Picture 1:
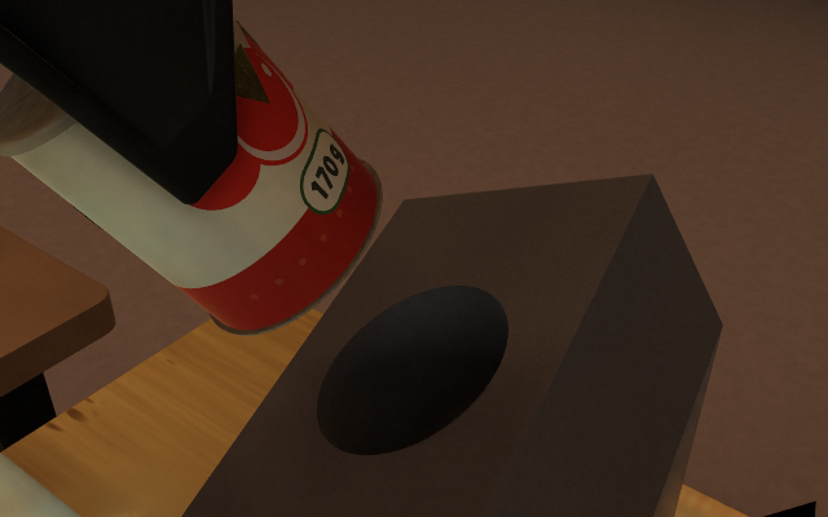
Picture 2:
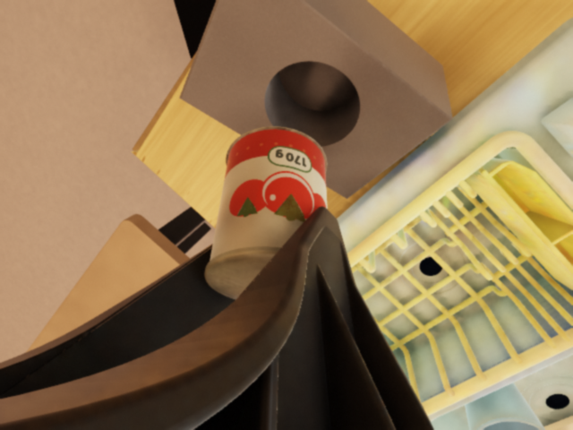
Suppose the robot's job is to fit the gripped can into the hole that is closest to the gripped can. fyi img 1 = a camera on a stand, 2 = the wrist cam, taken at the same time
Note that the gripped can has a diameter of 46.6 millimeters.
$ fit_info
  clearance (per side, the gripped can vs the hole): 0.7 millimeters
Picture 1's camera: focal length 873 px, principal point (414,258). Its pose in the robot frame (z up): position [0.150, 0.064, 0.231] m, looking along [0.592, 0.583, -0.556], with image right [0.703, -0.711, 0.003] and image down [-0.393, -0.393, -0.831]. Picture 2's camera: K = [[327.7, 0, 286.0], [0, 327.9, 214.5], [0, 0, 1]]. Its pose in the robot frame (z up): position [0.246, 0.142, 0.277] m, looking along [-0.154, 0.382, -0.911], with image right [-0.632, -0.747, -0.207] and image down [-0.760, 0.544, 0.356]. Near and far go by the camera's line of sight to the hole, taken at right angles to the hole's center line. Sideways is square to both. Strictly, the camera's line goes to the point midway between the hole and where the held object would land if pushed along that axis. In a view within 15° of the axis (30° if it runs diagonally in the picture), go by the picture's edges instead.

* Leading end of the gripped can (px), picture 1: (291,241)
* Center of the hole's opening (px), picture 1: (409,364)
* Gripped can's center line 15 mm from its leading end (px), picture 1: (245,198)
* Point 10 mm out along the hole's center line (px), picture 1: (386,333)
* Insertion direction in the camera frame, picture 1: [0.49, 0.71, 0.51]
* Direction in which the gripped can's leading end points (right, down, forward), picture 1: [0.54, 0.57, 0.62]
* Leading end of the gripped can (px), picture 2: (276,166)
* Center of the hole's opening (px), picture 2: (311,108)
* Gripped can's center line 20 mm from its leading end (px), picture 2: (274,200)
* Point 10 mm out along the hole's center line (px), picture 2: (308,120)
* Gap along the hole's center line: 34.3 mm
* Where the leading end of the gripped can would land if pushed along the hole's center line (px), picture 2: (290,122)
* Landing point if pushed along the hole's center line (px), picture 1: (374,348)
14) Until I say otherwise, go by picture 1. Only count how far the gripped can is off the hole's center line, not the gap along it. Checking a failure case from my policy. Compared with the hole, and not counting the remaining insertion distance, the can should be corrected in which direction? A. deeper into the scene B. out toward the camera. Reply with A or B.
B
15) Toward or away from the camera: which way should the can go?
Toward the camera
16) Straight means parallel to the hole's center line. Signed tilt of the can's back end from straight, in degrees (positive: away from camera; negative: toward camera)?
-7.3°
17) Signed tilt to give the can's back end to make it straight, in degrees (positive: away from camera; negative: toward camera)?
+7.3°
